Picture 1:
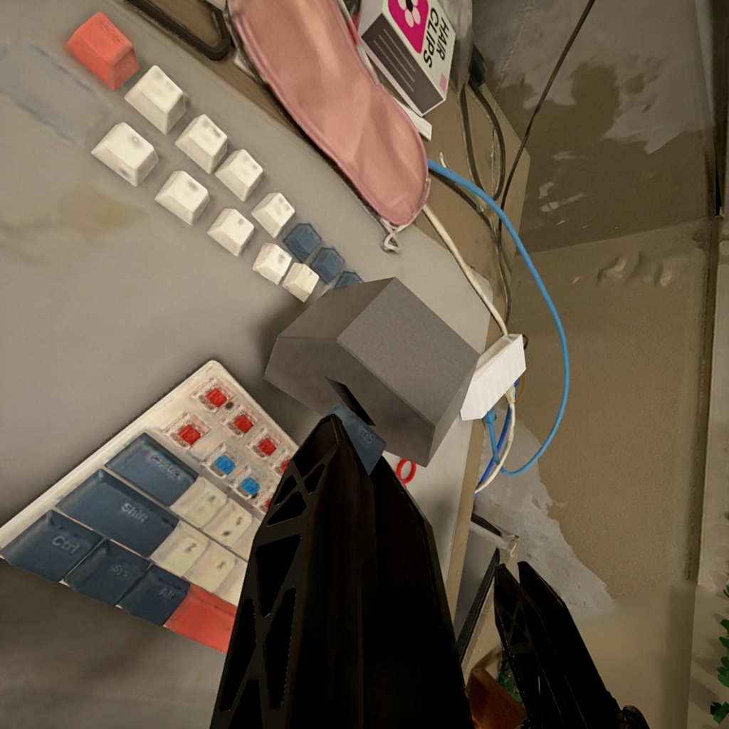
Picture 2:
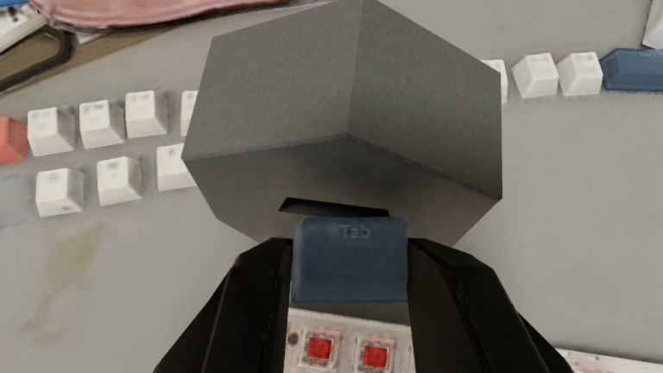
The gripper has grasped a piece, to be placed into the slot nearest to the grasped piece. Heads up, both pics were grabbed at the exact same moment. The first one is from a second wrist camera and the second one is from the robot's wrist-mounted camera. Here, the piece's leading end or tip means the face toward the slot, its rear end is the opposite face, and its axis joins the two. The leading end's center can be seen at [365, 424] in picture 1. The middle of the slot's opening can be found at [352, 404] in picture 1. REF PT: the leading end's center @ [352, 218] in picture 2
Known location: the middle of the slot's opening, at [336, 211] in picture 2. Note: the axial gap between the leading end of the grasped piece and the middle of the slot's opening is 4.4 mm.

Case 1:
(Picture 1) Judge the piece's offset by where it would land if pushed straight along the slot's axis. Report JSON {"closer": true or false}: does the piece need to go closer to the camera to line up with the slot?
{"closer": false}
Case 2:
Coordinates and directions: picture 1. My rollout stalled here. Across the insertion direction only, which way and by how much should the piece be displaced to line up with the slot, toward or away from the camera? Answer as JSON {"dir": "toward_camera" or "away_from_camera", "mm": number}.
{"dir": "away_from_camera", "mm": 4.6}
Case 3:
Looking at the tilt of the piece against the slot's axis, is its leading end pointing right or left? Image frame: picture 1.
Left
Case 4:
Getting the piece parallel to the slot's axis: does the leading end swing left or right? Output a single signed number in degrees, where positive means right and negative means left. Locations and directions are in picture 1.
4
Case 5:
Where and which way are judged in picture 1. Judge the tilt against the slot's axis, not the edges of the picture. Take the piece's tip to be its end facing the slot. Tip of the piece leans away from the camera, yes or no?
No
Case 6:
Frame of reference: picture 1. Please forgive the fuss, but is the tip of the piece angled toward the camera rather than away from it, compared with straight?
Yes
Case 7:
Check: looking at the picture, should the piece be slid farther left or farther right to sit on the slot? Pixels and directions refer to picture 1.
Farther left
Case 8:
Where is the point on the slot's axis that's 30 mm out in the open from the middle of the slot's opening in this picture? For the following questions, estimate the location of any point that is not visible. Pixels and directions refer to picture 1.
[301, 467]
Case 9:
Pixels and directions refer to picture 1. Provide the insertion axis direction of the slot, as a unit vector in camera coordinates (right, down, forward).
[0.58, -0.69, 0.43]
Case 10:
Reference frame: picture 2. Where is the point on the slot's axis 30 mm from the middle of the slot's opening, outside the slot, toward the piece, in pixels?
[320, 337]
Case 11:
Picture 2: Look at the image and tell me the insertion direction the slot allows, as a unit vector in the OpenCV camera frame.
[0.12, -0.92, 0.38]
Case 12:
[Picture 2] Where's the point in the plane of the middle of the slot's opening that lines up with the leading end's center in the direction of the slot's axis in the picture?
[355, 200]
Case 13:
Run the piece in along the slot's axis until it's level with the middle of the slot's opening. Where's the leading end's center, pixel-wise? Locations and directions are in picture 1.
[372, 415]
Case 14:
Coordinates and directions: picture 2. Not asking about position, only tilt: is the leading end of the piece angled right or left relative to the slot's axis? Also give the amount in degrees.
8° left
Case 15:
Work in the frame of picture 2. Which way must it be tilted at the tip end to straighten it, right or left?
right
